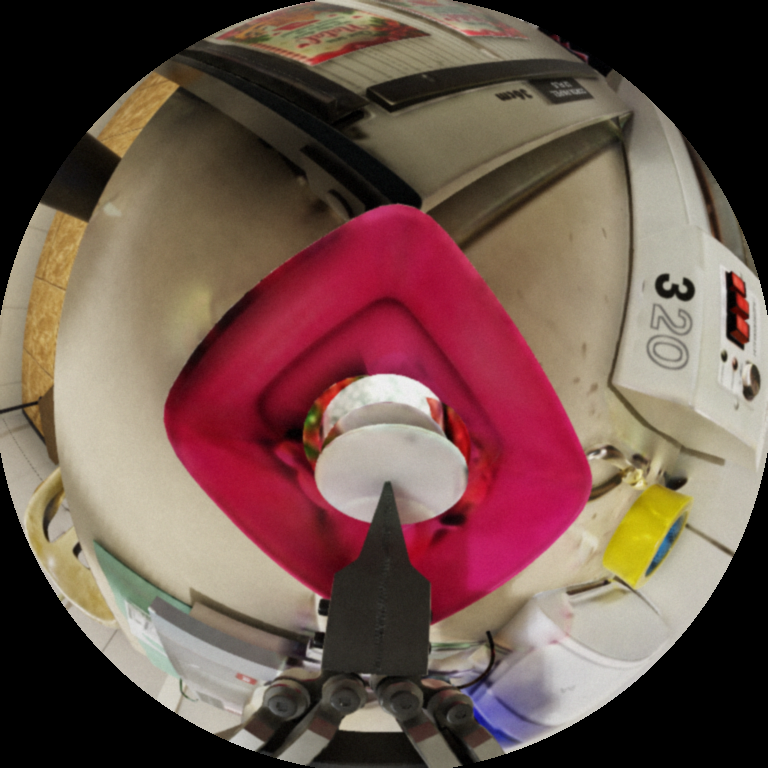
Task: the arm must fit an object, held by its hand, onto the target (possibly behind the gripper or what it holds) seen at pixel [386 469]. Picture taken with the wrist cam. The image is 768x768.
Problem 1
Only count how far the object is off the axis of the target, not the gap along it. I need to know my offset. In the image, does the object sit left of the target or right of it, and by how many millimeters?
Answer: Right of it, 1 mm
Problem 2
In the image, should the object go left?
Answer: Yes
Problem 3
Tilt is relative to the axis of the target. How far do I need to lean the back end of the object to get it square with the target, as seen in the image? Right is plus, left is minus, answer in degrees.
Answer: 11°
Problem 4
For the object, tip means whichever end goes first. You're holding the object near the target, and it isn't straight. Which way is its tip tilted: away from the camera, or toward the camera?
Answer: toward
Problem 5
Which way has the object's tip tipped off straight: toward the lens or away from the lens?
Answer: Toward the lens, by 21°.
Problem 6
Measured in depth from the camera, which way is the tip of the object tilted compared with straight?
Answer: Toward the camera
